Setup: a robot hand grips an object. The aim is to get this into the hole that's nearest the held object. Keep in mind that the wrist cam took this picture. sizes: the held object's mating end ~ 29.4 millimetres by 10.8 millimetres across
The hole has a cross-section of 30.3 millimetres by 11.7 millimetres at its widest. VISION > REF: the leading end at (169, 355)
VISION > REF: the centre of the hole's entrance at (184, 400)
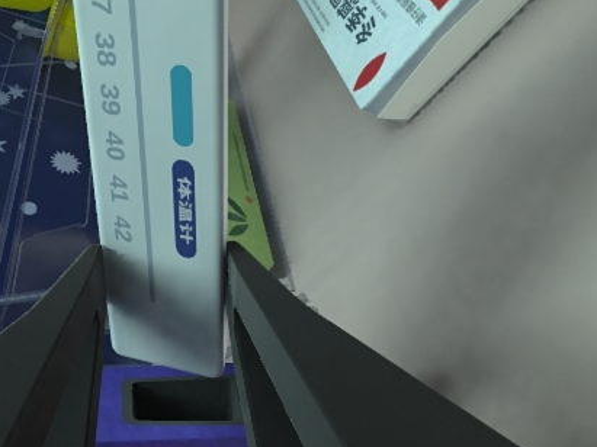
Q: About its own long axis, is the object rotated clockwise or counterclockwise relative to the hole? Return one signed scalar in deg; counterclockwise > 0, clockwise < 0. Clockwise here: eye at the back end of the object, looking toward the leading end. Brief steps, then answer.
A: Across its leading end, its midline runs from (119, 346) to (222, 365)
Matched to the hole, that would run from (117, 357) to (222, 353)
So it's rolled about 15° clockwise
Answer: -15

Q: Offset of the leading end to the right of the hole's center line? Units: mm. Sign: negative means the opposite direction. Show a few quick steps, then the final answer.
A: Leading end at (169, 355), hole at (184, 400)
Gap along the axis ≈ 21.6 mm
Pushed straight in, it lands at (172, 401)
Its miss has a component of 12.2 px left
Scale that way ≈ 3.55 px/mm
Offset = 12.2 / 3.55 = 3.4 mm
Answer: -3.4

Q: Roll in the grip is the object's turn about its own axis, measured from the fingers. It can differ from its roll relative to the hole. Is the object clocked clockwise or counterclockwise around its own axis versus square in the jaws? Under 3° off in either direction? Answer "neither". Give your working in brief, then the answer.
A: Across its leading end, its midline runs from (119, 346) to (222, 365)
Square in the fingers, that would run from (117, 357) to (222, 354)
So it's rolled about 14° clockwise
Answer: clockwise

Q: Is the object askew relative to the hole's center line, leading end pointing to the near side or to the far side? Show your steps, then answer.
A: If it were straight, the object would be seen about 32° from end-on
It's seen about 42° from end-on
Its back end leans 42 - 32 = 10° to the far side, so its leading end points to the near side
Answer: near side

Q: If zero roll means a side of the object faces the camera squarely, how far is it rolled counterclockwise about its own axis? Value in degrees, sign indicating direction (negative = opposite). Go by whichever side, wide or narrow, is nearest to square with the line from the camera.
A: -15

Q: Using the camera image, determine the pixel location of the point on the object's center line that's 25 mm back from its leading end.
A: (165, 277)

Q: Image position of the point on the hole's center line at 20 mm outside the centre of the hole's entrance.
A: (183, 358)

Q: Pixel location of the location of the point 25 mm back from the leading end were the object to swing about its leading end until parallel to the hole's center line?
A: (165, 291)

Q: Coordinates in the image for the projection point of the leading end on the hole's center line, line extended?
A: (183, 355)
